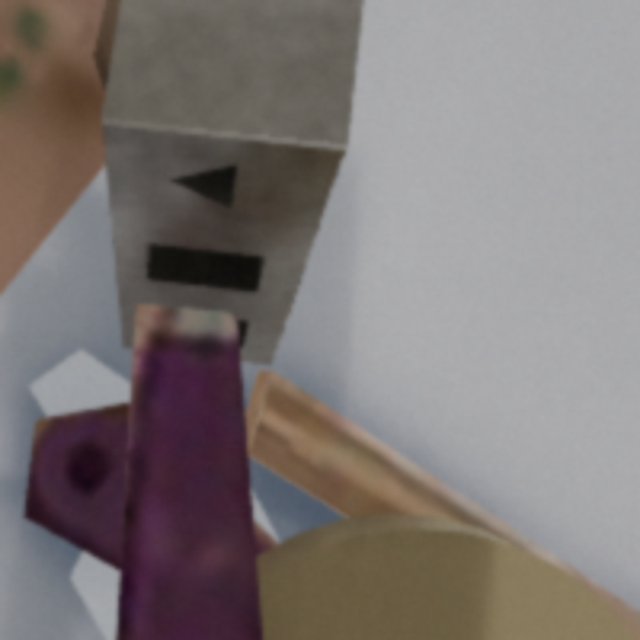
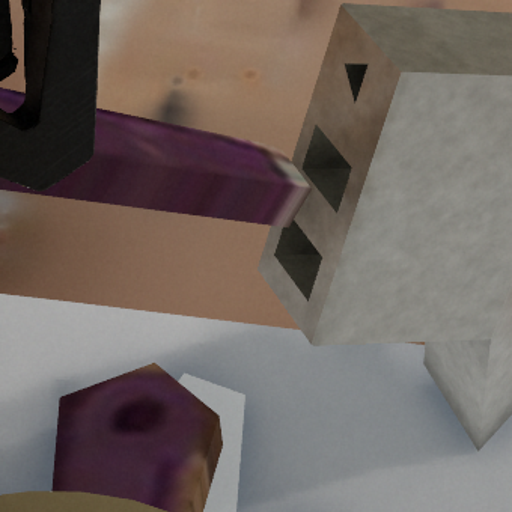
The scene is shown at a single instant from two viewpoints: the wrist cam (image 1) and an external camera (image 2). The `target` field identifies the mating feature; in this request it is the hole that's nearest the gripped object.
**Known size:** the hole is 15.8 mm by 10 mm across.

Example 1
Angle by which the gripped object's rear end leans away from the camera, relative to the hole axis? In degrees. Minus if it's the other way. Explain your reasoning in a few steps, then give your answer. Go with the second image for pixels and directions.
If it were straight, the gripped object would be seen about 61° from end-on
It's seen about 48° from end-on
Its rear end leans 61 - 48 = 13° toward the camera, so its leading end points away from the camera
Answer: -13

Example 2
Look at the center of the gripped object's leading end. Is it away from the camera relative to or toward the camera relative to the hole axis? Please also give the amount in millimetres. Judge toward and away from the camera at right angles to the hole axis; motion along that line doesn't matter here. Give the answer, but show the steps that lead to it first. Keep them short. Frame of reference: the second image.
The second image: leading end at [285, 187], hole at [326, 168]
The first image: leading end at [183, 326], hole at [203, 268]
Let g be the gap along the axis, d the offset away from the second image's camera, and s the offset downward in the second image
s ≈ 3.6 mm
In the second image it looks 7.6 mm out along the axis: 0.86 g + 0.5 d = 7.6
In the first image it looks -1.7 mm across the axis (right is positive): -0.84 d + 0.54 s = -1.7
Solving: g = 6.3 mm, d = 4.3 mm
Answer: away, 4.3 mm

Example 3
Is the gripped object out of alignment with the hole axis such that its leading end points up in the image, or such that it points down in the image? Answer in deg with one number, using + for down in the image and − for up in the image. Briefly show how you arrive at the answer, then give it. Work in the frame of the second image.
Leading end at [285, 187]
30 mm back along its center line: [161, 165]
If it were straight, that would be at [139, 186]
The difference has a component of 21.1 px up in the image
At about 5.6 px/mm, that's 21.1 / 5.6 = 3.8 mm
Its rear end leans asin(3.8 / 30) = 7° that way, so its leading end points down in the image
Answer: 7

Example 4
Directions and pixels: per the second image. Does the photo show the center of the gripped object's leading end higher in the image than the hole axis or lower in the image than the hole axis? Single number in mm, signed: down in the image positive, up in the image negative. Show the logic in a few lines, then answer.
Leading end at [285, 187], hole at [326, 168]
Gap along the axis ≈ 6.3 mm
Pushed straight in, it lands at [314, 187]
Its miss has a component of 19.1 px down in the image
Scale that way ≈ 5.33 px/mm
Offset = 19.1 / 5.33 = 3.6 mm
Answer: 3.6

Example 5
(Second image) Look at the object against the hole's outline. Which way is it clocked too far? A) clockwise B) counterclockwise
A

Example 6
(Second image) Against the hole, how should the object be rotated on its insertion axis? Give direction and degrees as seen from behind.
Anticlockwise 3°
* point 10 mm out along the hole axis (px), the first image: [194, 337]
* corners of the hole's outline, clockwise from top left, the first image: [145, 243], [265, 257], [257, 292], [146, 279]
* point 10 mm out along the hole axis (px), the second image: [279, 167]
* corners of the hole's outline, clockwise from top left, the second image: [315, 123], [352, 167], [337, 213], [301, 168]
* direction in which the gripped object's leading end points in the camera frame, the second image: [0.68, 0.17, 0.72]
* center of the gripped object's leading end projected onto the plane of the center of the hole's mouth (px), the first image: [189, 285]

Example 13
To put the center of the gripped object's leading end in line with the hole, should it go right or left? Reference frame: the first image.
right

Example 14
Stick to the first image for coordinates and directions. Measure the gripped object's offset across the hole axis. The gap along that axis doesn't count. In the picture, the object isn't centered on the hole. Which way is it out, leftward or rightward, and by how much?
Leftward, 1.7 mm
